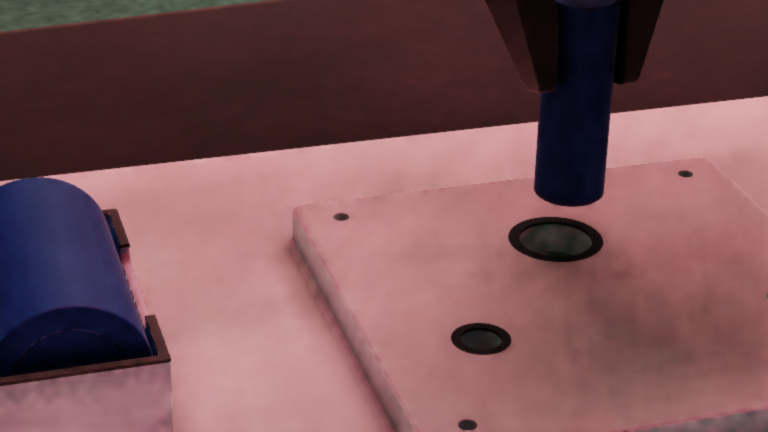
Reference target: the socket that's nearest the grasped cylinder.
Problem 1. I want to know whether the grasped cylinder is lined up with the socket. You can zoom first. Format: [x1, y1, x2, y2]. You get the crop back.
[340, 0, 740, 400]
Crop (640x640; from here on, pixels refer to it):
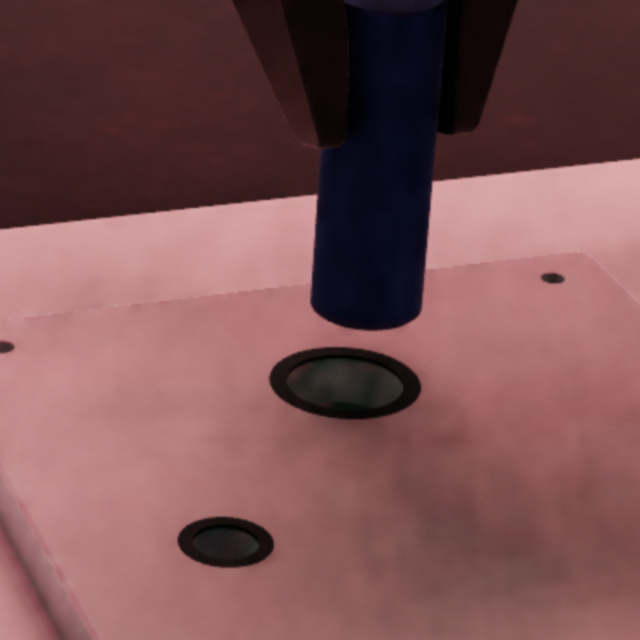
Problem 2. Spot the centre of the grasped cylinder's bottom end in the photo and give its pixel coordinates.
(365, 307)
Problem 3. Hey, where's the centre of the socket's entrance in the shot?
(344, 382)
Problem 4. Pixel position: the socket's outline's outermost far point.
(347, 354)
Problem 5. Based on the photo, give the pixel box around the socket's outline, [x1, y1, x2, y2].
[286, 354, 403, 410]
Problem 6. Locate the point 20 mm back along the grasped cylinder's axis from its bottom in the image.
(375, 183)
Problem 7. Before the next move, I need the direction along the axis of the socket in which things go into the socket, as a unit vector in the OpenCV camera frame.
[-0.02, 0.89, 0.46]
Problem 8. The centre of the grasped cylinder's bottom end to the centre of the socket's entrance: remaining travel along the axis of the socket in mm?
8.5 mm
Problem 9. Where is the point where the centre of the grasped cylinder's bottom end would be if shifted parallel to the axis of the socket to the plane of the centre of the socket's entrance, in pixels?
(361, 357)
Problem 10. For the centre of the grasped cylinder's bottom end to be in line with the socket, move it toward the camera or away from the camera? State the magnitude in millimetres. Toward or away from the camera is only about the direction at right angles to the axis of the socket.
toward, 8.0 mm
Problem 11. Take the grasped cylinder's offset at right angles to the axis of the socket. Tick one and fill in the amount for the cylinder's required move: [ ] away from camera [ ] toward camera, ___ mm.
Toward camera, 8.0 mm
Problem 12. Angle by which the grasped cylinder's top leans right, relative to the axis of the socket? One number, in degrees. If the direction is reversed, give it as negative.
0
